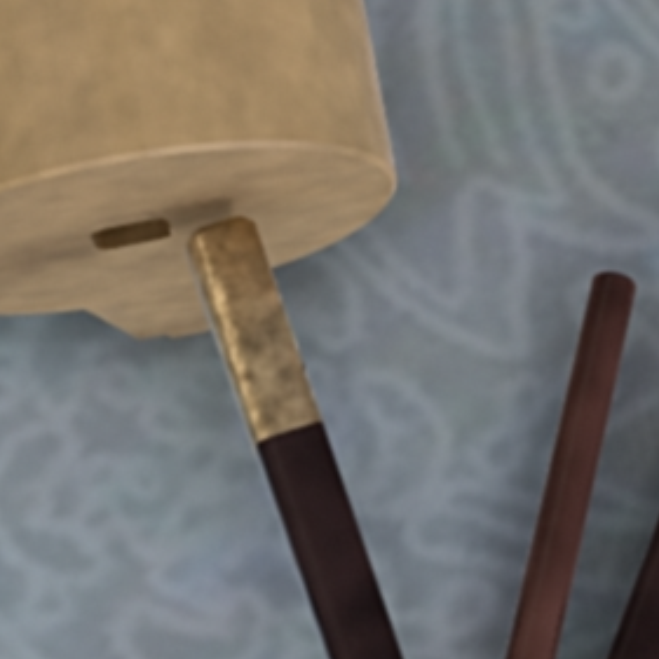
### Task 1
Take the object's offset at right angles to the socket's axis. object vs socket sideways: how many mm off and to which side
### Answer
8 mm, right

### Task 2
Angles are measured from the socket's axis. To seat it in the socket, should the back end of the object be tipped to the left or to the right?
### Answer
left

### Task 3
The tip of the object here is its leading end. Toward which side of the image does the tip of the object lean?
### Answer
Left

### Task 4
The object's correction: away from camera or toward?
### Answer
Away from the camera.
